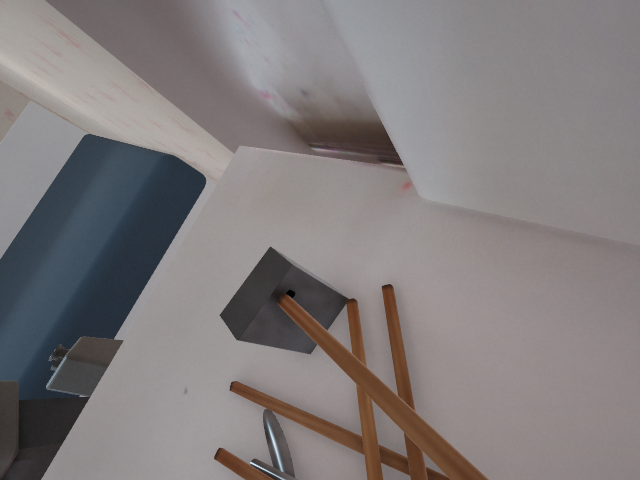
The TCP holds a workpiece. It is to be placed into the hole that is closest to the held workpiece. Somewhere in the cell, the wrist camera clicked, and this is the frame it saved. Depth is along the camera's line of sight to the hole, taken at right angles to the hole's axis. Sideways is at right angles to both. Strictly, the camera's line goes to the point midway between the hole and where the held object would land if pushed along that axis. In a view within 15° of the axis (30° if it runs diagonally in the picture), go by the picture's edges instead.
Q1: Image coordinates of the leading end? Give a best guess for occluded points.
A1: x=282, y=299
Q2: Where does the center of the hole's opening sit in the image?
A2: x=288, y=296
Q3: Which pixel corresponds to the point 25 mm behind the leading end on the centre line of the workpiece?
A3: x=308, y=323
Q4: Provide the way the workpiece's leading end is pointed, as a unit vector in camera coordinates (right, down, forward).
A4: [-0.63, -0.37, 0.69]
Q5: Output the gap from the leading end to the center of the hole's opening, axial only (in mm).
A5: 1.2 mm
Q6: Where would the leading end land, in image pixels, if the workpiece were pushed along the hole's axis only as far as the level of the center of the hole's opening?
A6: x=281, y=298
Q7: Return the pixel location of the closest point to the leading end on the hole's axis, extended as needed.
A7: x=289, y=297
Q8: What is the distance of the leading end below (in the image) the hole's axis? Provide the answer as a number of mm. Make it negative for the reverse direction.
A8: 3.6
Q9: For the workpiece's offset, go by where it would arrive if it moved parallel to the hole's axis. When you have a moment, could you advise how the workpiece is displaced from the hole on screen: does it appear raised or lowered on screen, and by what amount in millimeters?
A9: Lowered, 3.6 mm
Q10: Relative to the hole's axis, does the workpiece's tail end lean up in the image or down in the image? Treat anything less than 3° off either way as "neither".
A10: neither
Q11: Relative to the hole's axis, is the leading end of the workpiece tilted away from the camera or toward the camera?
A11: Away
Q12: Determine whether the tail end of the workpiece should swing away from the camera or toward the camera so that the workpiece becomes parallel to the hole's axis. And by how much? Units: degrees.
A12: Away, 4°
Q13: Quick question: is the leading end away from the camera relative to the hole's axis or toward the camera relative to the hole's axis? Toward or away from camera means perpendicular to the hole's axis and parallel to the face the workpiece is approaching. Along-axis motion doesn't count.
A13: Toward
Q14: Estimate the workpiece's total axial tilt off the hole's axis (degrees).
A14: 4°
